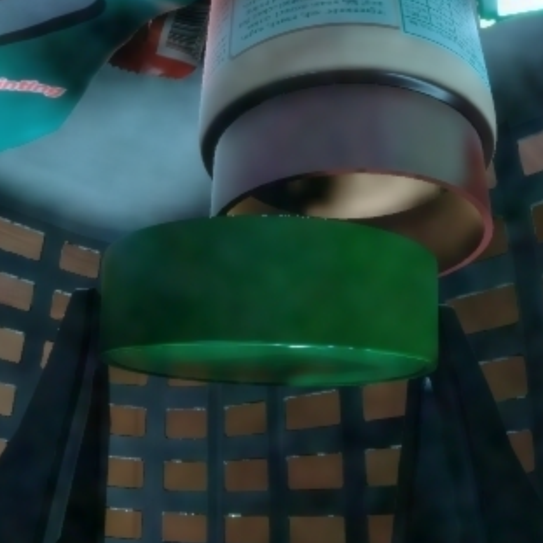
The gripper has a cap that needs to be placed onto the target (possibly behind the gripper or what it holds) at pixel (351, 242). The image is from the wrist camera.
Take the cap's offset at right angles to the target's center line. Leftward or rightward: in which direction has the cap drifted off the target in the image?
Leftward

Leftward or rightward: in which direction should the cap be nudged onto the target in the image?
Rightward

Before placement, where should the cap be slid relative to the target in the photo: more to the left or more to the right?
It should be slid more to the right.

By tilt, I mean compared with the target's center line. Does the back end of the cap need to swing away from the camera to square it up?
No

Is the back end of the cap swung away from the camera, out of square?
Yes

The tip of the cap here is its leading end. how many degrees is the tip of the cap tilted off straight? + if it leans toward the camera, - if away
+7°
